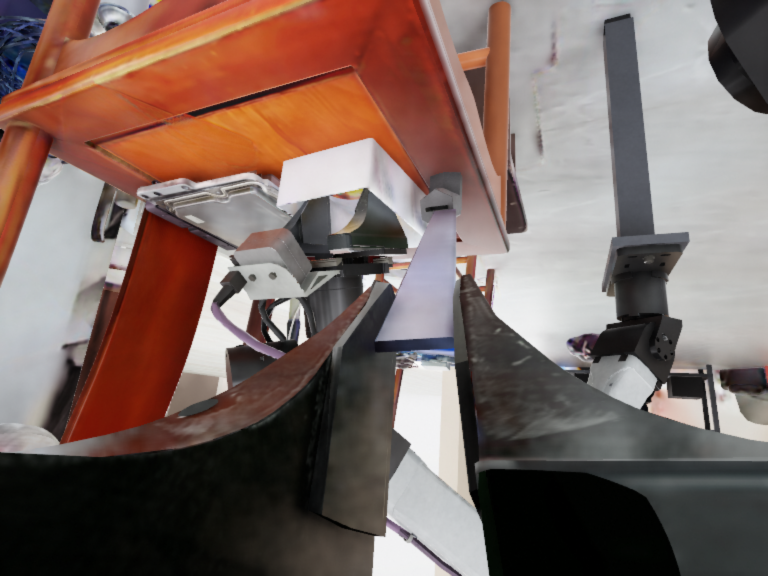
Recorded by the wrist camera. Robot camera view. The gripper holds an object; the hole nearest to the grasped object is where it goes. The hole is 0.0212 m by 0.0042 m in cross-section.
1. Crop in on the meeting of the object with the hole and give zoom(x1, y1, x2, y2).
zoom(410, 150, 510, 250)
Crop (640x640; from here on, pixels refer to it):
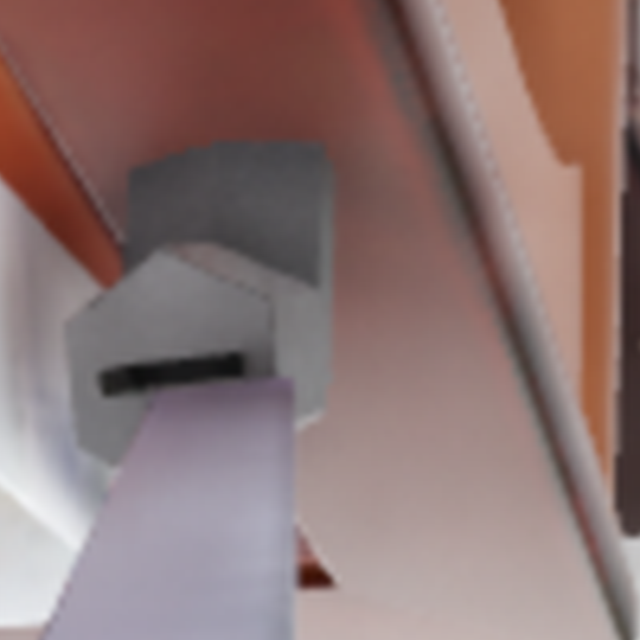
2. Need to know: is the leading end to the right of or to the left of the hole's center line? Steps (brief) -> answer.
Leading end at (223, 394), hole at (171, 375)
Gap along the axis ≈ 2.3 mm
Pushed straight in, it lands at (227, 393)
Its miss has a component of 57.0 px to the right
Scale that way ≈ 6.96 px/mm
Offset = 57.0 / 6.96 = 8.2 mm
So: Right
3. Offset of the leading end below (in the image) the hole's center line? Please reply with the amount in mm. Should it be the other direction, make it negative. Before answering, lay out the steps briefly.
Leading end at (223, 394), hole at (171, 375)
Gap along the axis ≈ 2.3 mm
Pushed straight in, it lands at (227, 393)
Its miss has a component of 16.7 px toward the bottom of the picture
Scale that way ≈ 7.22 px/mm
Offset = 16.7 / 7.22 = 2.3 mm
So: 2.3
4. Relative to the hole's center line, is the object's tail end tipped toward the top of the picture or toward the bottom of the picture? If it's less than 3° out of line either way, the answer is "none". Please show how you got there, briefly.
Leading end at (223, 394)
50 mm back along its center line: (213, 439)
If it were straight, that would be at (126, 425)
The difference has a component of 11.9 px toward the bottom of the picture
At about 8.25 px/mm, that's 11.9 / 8.25 = 1.4 mm
Its tail end leans asin(1.4 / 50) = 2° that way, so its leading end points toward the top of the picture
So: none
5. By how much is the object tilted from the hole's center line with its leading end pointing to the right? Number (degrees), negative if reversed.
-12
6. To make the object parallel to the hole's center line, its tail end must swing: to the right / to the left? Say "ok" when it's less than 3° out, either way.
Left
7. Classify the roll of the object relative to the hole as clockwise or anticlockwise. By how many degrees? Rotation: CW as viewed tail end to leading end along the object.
Clockwise, 1°
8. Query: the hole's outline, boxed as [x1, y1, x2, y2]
[97, 351, 246, 398]
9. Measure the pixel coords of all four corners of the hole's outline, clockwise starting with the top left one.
(97, 368), (243, 351), (246, 382), (100, 398)
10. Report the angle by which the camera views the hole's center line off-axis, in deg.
15°
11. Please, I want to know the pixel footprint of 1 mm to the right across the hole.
6.9
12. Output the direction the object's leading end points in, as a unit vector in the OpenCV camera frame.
[0.16, -0.28, 0.95]
